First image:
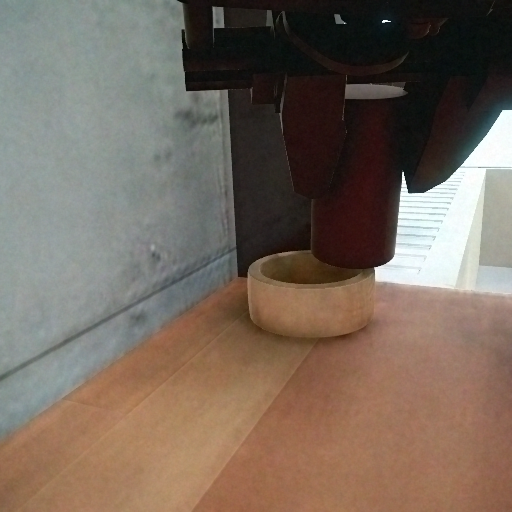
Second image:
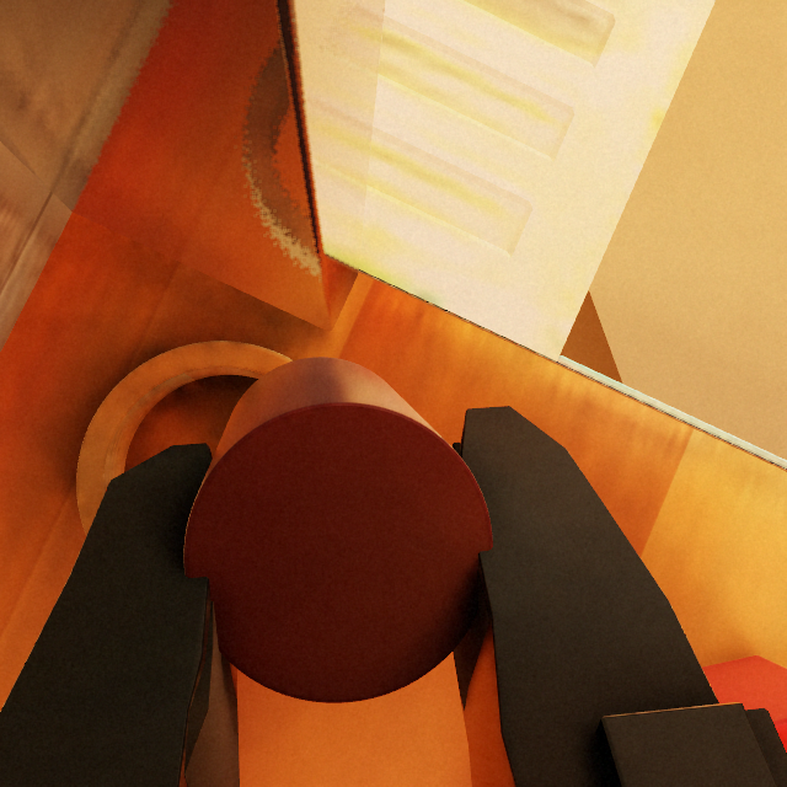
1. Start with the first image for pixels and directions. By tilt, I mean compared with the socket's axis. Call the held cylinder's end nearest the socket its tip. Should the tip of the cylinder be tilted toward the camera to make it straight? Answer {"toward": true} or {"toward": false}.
{"toward": true}

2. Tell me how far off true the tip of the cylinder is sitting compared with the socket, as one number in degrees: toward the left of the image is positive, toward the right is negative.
2°

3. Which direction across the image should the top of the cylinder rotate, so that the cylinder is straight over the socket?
Left

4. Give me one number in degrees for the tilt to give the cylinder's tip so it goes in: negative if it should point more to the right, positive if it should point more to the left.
-2°

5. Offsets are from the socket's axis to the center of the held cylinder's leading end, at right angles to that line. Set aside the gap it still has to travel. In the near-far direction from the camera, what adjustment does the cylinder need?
Move it nearer the camera.

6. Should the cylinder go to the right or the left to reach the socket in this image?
The left

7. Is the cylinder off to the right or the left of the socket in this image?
The right
